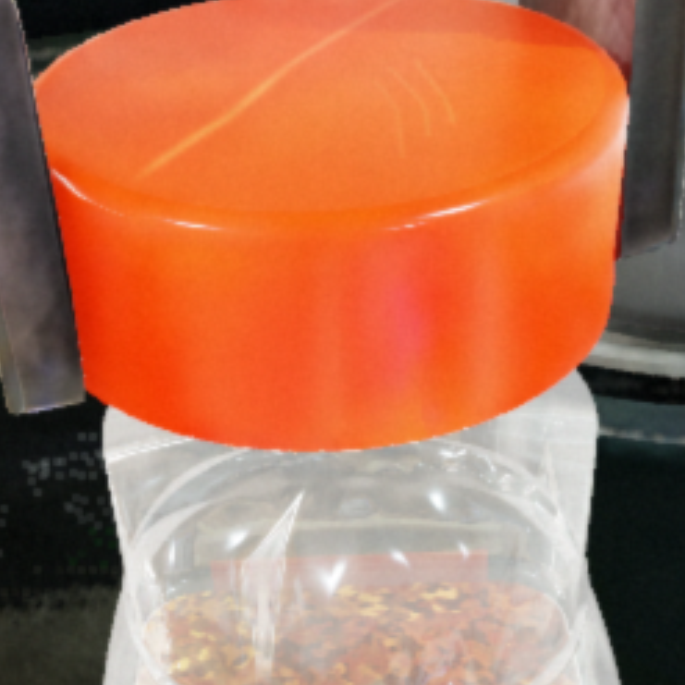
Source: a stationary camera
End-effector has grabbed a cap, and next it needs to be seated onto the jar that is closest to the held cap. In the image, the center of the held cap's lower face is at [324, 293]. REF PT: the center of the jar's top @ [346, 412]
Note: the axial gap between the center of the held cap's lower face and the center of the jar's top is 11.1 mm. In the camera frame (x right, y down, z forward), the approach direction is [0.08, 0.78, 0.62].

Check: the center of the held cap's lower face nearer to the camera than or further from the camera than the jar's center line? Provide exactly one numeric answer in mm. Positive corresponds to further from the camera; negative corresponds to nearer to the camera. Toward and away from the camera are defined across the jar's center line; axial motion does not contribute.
4.8
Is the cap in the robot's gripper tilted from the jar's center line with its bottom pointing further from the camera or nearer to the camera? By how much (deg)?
1 degree further
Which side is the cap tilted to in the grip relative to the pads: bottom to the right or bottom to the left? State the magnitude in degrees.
1 degree left
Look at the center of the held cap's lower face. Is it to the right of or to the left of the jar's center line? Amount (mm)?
1.7 mm left
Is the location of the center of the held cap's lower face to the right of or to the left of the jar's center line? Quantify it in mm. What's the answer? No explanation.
1.7 mm left
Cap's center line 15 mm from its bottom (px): [319, 153]
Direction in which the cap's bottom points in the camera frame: [0.07, 0.78, 0.63]
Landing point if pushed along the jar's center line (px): [329, 387]
